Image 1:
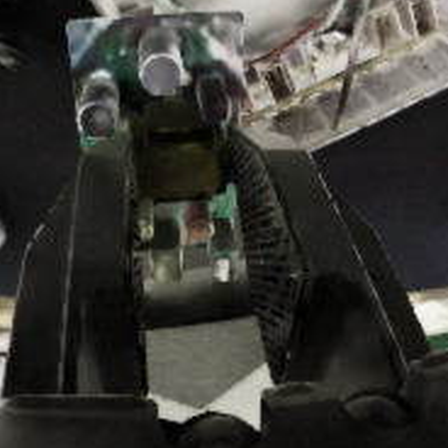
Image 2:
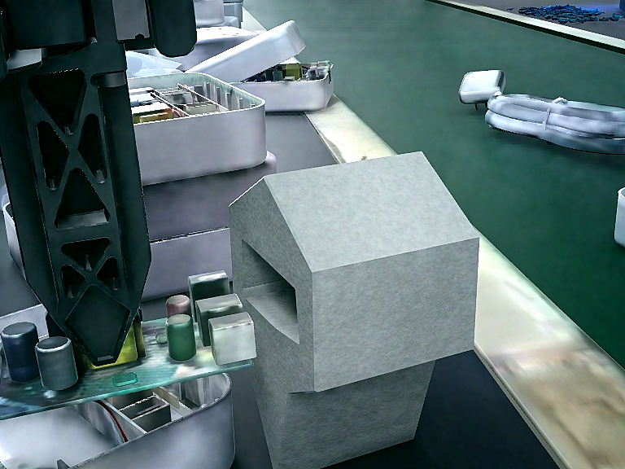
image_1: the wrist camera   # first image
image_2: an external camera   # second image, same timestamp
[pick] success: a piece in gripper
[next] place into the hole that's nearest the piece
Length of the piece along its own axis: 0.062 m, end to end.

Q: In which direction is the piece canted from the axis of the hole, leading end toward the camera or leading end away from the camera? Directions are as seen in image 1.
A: toward
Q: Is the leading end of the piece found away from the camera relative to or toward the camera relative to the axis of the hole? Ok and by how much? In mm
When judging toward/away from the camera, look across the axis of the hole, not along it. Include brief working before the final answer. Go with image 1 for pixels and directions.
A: Image 1: leading end at (166, 266), hole at (187, 298)
Image 2: leading end at (241, 316), hole at (268, 291)
Let g be the gap along the axis, d the offset away from image 1's camera, and s the offset to the right in image 1
s ≈ -3.1 mm
In image 1 it looks 9.1 mm out along the axis: 0.6 g + 0.8 d + 0.02 s = 9.1
In image 2 it looks 8.3 mm out along the axis: 0.94 g + 0.11 d + 0.33 s = 8.3
Solving: g = 9.4 mm, d = 4.4 mm
So: 4.4 mm away
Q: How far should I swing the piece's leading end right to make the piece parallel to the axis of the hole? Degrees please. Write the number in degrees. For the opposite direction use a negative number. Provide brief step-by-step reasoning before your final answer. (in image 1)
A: Leading end at (166, 266)
50 mm back along its center line: (159, 83)
If it were straight, that would be at (119, 94)
The difference has a component of 41.8 px right
At about 5.21 px/mm, that's 41.8 / 5.21 = 8.0 mm
Its tail end leans asin(8.0 / 50) = 9° that way, so its leading end points left
So: 9
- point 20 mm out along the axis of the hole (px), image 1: (174, 247)
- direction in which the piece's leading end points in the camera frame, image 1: [0.04, 0.86, 0.51]
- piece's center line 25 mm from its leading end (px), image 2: (147, 335)
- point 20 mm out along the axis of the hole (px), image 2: (198, 306)
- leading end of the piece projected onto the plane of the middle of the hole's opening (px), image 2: (273, 309)
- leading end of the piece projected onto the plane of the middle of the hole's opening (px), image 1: (172, 288)
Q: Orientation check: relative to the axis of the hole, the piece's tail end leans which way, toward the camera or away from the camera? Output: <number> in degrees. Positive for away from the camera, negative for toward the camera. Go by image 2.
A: 9
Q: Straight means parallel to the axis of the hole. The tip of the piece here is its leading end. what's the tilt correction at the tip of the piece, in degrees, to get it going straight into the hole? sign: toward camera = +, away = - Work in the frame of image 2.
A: -9°
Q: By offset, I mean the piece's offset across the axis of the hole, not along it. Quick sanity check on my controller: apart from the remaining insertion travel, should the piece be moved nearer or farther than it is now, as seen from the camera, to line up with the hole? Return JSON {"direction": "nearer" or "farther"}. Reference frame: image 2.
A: {"direction": "farther"}
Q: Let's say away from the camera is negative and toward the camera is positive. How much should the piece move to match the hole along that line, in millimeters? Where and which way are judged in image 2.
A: -1.4 mm
